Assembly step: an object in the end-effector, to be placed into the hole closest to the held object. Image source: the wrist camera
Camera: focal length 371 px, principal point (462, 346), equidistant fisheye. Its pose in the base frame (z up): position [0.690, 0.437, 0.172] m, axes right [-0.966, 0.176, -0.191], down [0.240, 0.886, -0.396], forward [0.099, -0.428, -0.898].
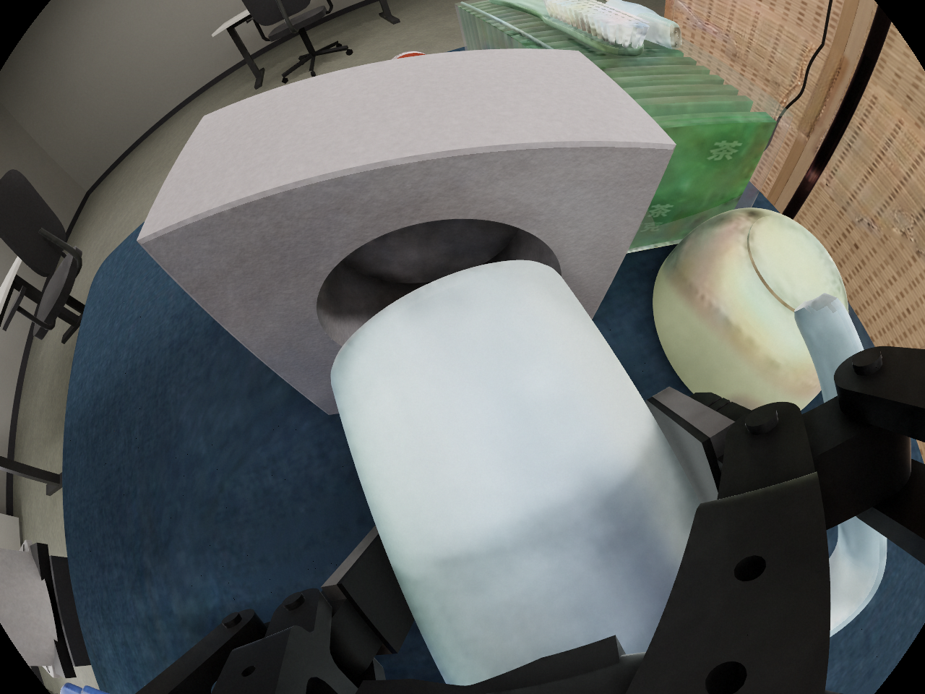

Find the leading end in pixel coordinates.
(445, 330)

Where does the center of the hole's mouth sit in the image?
(442, 309)

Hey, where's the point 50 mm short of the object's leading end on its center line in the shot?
(532, 511)

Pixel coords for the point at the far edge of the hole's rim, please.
(451, 358)

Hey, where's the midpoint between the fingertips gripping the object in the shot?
(534, 493)

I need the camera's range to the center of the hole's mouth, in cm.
10.4 cm

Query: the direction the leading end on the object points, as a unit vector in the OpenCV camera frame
[-0.42, -0.87, 0.27]

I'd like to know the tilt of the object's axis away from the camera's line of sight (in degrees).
71.1°

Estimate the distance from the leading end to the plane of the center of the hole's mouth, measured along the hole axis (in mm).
9.6 mm

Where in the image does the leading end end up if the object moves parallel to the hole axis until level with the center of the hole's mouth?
(440, 299)

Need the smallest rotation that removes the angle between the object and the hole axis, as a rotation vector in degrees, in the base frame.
[11, 0, -13]

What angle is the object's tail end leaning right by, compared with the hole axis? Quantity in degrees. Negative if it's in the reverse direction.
14.2

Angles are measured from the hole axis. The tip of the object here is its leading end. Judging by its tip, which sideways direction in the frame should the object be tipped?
Right

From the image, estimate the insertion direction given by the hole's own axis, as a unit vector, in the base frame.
[0.00, -1.00, 0.00]

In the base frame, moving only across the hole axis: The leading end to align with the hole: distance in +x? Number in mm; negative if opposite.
0.7

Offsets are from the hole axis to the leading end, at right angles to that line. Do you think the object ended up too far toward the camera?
Yes

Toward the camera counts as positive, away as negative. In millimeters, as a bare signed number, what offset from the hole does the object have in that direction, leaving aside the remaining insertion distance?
5.2

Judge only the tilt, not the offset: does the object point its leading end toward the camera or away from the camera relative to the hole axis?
Toward

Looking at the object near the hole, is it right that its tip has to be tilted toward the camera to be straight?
No

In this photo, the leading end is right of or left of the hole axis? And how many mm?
0.0 mm
